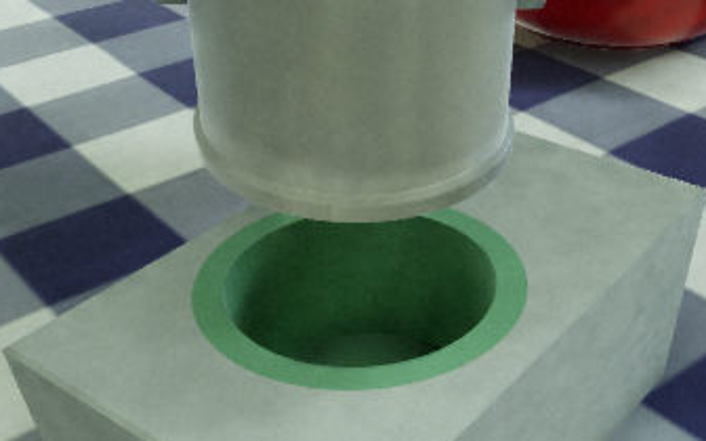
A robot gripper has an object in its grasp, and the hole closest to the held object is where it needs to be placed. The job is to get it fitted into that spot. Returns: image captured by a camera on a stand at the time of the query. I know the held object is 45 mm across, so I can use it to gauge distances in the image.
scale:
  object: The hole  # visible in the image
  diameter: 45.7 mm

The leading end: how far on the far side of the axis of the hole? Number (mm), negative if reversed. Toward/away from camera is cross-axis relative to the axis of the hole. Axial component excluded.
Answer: -3.2

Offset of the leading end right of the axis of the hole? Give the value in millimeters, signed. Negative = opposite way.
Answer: 0.9

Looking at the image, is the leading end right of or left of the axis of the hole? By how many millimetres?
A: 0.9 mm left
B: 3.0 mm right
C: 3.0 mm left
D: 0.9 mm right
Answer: D

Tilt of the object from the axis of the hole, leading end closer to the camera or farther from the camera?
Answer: farther

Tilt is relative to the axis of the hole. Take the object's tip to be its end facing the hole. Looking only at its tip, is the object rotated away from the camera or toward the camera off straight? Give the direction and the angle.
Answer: Away from the camera, 5°

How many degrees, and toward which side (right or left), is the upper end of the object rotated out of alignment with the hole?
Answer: 2° to the right

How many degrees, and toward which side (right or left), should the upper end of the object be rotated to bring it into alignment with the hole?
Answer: 2° to the left
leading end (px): (356, 130)
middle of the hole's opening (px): (360, 279)
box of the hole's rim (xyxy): [223, 210, 496, 366]
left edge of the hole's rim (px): (223, 287)
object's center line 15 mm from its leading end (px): (354, 25)
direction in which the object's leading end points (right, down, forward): [-0.04, 0.66, 0.75]
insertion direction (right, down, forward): [0.01, 0.72, 0.69]
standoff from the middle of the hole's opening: 27.7 mm
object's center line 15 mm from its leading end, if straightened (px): (348, 21)
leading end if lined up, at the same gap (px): (349, 121)
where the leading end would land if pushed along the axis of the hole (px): (366, 290)
